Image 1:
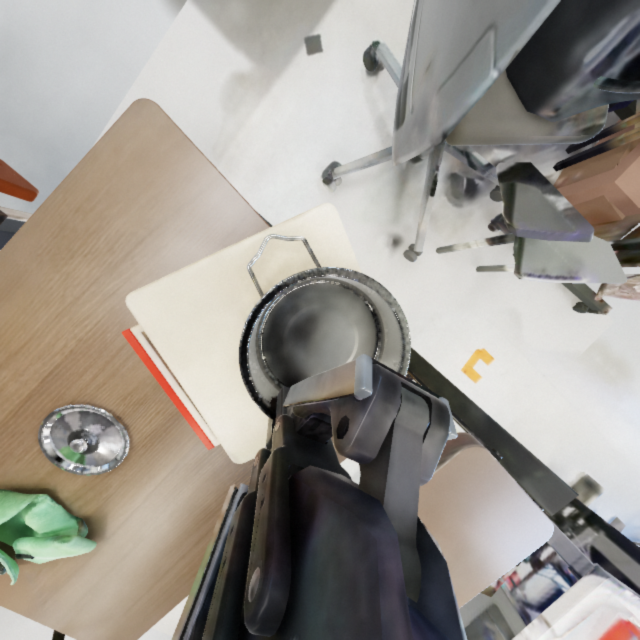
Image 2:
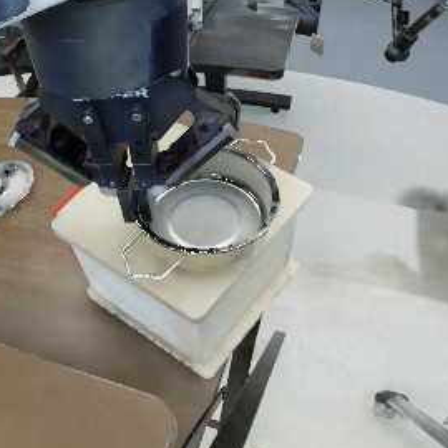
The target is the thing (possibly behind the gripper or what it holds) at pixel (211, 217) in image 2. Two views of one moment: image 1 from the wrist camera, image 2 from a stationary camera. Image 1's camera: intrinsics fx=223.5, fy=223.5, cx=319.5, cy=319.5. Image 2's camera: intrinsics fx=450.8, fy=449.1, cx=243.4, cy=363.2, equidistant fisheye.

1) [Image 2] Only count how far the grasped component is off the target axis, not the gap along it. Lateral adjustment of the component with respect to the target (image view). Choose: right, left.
Right
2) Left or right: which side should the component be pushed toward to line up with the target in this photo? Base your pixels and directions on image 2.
right
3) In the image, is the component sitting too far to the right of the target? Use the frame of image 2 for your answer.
No
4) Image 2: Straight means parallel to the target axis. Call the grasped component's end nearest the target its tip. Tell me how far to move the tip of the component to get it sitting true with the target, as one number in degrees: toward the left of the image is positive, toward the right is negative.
-2°
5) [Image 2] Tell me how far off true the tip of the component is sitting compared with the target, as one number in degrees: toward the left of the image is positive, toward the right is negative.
2°
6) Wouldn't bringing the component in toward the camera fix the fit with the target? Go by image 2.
No
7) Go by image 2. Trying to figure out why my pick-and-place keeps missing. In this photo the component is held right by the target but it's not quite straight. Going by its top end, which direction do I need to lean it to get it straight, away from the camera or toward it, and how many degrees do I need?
Away from the camera, 2°
